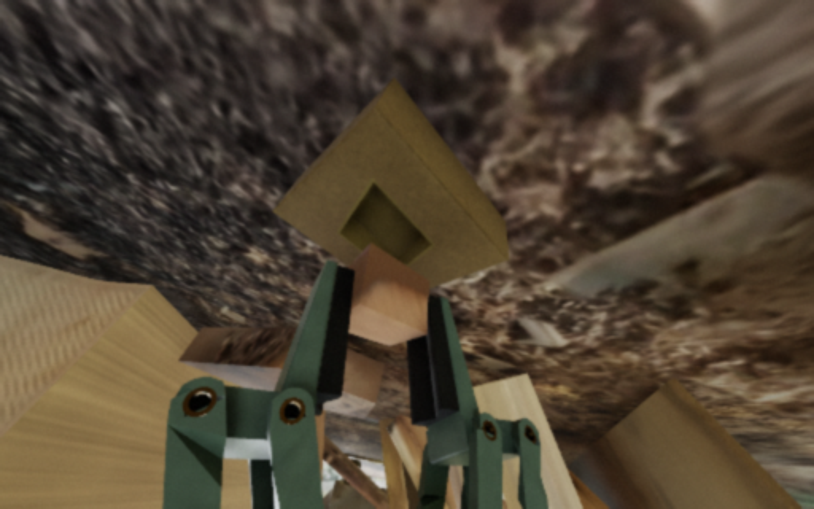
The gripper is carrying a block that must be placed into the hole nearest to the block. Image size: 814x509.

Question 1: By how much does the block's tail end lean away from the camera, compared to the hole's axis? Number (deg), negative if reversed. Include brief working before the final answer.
If it were straight, the block would be seen about 55° from end-on
It's seen about 63° from end-on
Its tail end leans 63 - 55 = 8° away from the camera, so its leading end points toward the camera
Answer: +8

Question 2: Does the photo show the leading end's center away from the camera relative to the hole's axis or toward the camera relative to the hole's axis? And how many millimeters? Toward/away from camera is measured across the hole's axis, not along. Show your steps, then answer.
Leading end at (385, 276), hole at (385, 236)
Gap along the axis ≈ 16.0 mm
Pushed straight in, it lands at (392, 252)
Its miss has a component of 13.2 px away from the camera
Scale that way ≈ 1.31 px/mm
Offset = 13.2 / 1.31 = 10.1 mm
Answer: away, 10.1 mm

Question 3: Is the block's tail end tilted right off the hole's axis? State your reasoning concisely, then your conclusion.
Leading end at (385, 276)
20 mm back along its center line: (379, 316)
If it were straight, that would be at (374, 312)
The difference has a component of 5.6 px right
At about 2.26 px/mm, that's 5.6 / 2.26 = 2.5 mm
Its tail end leans asin(2.5 / 20) = 7° that way, so its leading end points left
Answer: yes

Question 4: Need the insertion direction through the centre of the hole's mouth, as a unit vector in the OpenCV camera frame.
[0.17, -0.74, 0.65]

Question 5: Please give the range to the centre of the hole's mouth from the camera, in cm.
13.6 cm

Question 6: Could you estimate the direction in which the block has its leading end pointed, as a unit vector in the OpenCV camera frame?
[0.09, -0.84, 0.53]
